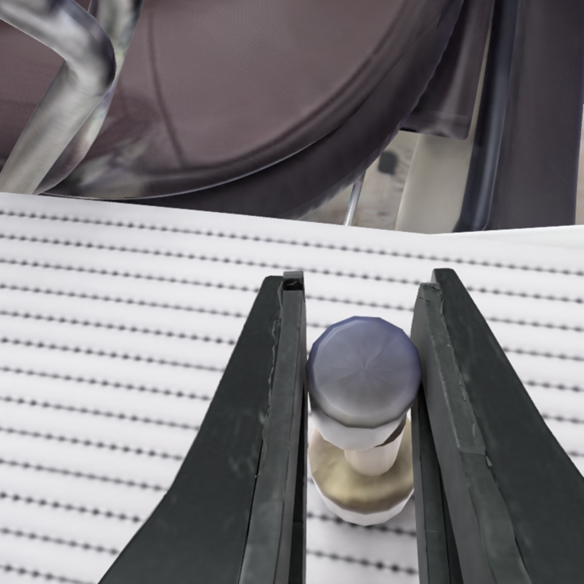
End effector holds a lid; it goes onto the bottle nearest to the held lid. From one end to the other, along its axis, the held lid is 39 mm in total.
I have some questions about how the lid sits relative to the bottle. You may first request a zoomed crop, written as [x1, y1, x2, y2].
[220, 280, 420, 480]
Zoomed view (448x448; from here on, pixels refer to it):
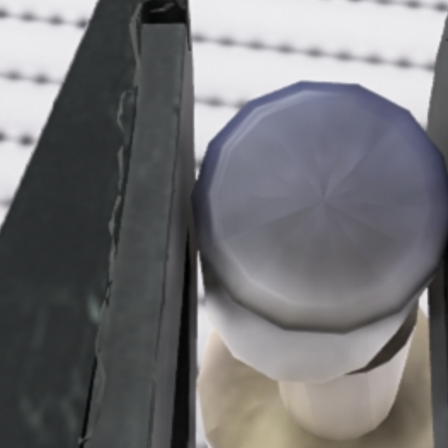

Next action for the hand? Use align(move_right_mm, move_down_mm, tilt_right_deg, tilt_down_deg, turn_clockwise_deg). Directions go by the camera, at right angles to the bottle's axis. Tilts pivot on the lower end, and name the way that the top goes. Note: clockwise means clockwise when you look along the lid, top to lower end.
align(3.0, 0.8, -2, -8, 0)

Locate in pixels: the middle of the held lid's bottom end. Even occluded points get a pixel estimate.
[304, 282]

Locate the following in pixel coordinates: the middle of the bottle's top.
[342, 298]

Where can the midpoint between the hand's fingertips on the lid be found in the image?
[311, 50]

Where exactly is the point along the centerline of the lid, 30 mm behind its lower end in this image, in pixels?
[317, 224]

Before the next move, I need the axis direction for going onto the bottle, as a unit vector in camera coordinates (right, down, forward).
[0.10, 0.41, 0.91]

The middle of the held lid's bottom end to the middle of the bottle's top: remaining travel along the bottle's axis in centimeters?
Hard to tell when looking along the axis: about 0.00 to 0.60 cm. A look from the side would settle it.

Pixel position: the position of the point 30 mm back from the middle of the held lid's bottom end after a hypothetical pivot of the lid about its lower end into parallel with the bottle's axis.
[297, 156]

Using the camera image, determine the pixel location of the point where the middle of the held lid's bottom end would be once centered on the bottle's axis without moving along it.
[343, 292]

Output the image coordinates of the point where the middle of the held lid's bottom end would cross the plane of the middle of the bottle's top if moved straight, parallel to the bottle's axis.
[304, 288]
